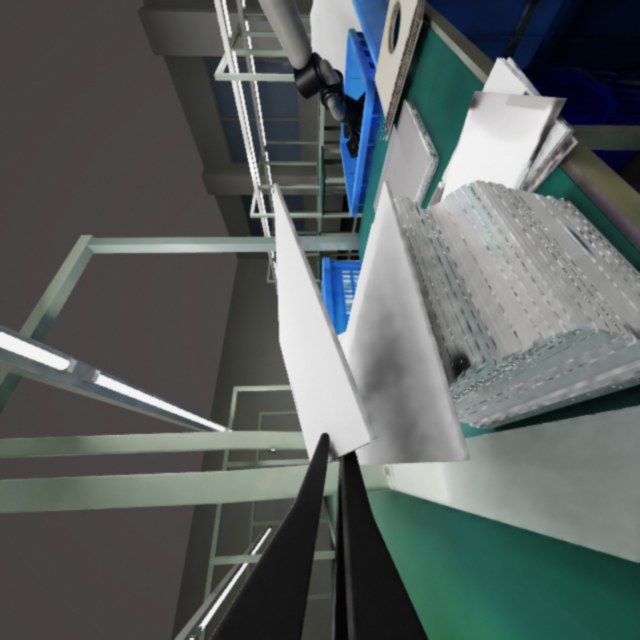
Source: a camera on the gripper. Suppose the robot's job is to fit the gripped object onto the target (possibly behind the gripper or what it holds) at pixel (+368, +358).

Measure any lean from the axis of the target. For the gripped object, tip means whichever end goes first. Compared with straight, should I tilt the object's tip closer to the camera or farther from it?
Closer to the camera.
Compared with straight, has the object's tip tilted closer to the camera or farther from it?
Farther from the camera.
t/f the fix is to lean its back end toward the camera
false
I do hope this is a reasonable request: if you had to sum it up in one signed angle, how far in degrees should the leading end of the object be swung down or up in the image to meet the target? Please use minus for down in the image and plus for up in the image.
-12°
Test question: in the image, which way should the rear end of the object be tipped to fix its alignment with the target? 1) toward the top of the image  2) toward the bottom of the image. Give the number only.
1
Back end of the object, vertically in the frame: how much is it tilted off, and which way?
12°, down
